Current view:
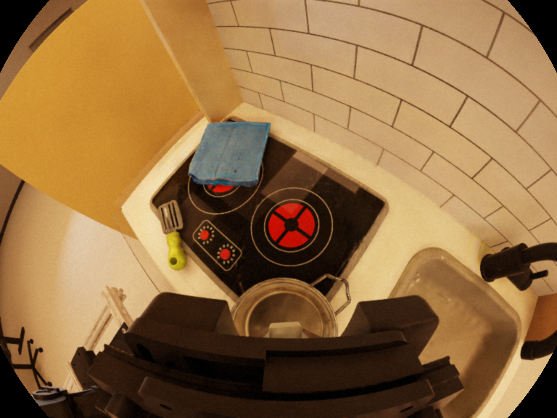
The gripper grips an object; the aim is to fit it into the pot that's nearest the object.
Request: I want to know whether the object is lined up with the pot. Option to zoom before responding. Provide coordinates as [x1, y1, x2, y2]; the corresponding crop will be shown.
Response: [190, 198, 410, 418]
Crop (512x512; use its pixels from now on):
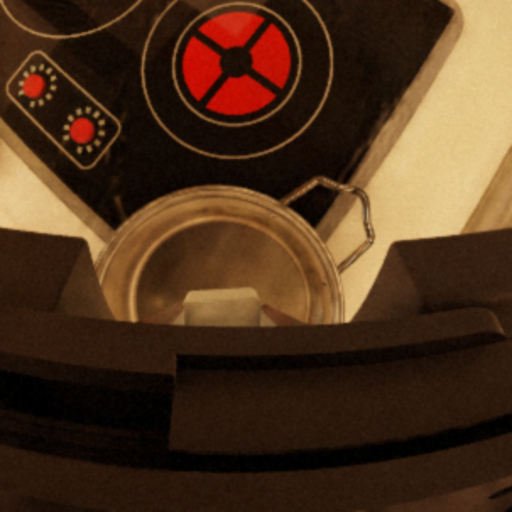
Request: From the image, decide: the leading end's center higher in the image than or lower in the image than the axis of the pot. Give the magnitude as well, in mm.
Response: higher, 0.3 mm
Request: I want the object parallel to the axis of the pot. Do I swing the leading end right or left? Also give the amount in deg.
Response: right, 7°
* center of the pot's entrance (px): x=210, y=315
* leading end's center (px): x=223, y=321
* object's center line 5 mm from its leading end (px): x=223, y=324
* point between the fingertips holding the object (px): x=218, y=314
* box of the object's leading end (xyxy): [186, 285, 260, 354]
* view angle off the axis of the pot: 14°
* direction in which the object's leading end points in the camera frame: [0.04, 0.36, 0.93]
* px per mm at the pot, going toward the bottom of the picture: 2.5
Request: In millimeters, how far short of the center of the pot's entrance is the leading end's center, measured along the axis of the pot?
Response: Hard to tell when looking along the axis: probably 1 to 22 mm. A look from the side would help.
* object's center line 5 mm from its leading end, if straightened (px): x=221, y=323
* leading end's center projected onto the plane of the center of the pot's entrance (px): x=227, y=314
